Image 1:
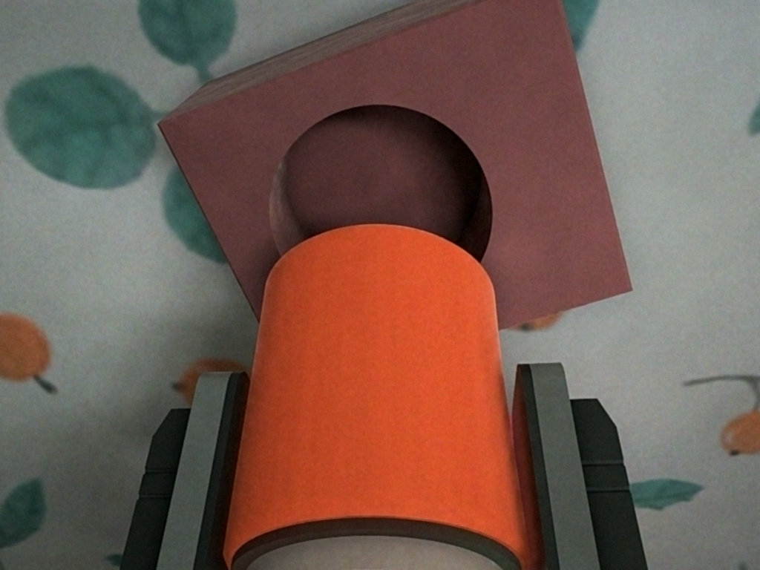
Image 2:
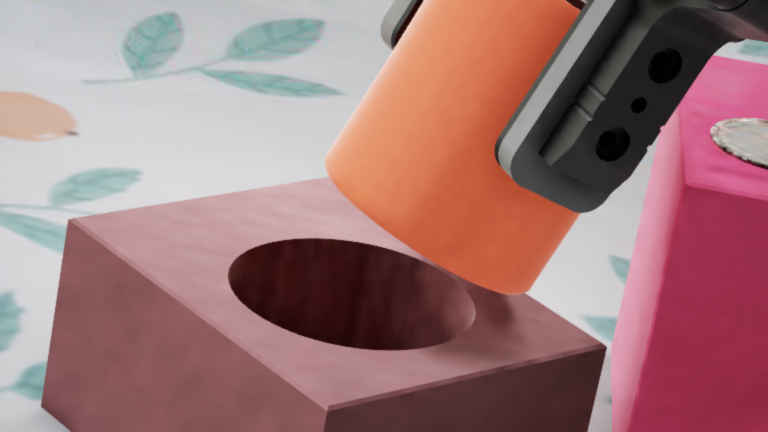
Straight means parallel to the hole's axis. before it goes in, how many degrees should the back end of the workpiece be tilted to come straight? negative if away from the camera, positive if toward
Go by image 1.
+24°

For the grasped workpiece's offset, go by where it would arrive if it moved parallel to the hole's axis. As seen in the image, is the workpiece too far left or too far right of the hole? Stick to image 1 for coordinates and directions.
Too far right

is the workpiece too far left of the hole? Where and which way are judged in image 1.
no

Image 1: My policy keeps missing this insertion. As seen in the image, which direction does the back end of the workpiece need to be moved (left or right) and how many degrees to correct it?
Left, 2 degrees

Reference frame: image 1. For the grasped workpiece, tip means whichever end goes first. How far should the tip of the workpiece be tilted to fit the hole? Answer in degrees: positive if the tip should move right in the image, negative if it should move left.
+2°

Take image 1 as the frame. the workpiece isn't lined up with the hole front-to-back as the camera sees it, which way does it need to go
forward, toward the camera

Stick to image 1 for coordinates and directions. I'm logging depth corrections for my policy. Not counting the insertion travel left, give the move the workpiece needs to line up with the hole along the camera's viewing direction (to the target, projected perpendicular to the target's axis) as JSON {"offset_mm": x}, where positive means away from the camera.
{"offset_mm": -11.7}

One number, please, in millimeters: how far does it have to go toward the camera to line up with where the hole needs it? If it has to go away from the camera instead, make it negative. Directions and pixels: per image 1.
+11.7 mm
